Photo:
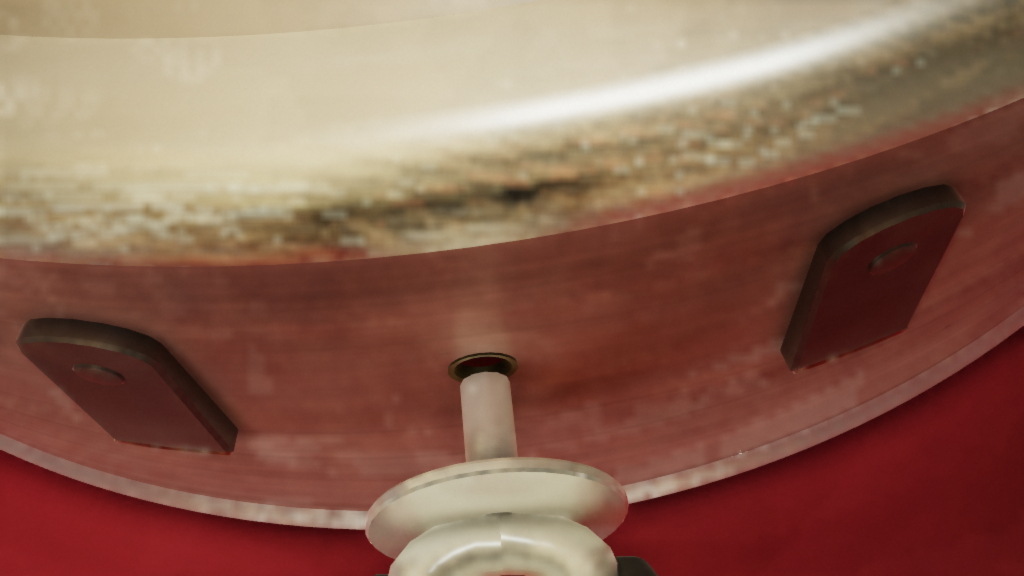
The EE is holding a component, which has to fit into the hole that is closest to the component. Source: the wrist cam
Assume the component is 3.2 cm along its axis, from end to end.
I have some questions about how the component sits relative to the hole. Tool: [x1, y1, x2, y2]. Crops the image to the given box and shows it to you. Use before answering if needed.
[300, 186, 690, 576]
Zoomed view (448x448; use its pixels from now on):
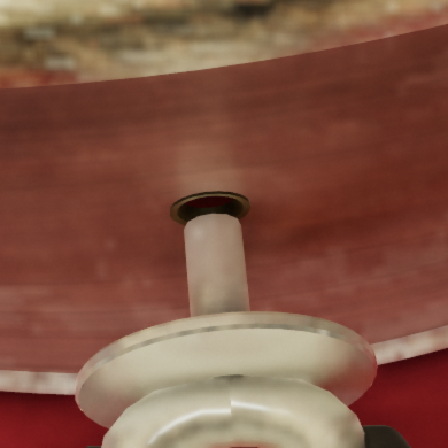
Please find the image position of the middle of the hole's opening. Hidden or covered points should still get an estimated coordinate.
(210, 211)
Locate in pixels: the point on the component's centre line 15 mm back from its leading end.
(225, 372)
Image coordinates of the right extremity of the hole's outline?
(242, 208)
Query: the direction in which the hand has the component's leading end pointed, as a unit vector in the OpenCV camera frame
[-0.10, -0.83, 0.55]
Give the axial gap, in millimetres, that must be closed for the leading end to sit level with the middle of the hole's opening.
1.6 mm
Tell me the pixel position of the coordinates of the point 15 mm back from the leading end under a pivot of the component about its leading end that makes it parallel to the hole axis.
(226, 378)
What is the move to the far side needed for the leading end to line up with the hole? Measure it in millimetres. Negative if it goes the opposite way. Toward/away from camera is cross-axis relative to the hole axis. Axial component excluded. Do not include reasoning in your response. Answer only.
-0.1
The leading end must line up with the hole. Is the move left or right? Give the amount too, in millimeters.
0.1 mm left
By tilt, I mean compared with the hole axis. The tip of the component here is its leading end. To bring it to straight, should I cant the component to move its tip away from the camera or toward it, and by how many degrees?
Tip toward the camera, 5.8°
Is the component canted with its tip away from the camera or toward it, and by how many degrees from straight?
Tip away from the camera, 5.8°
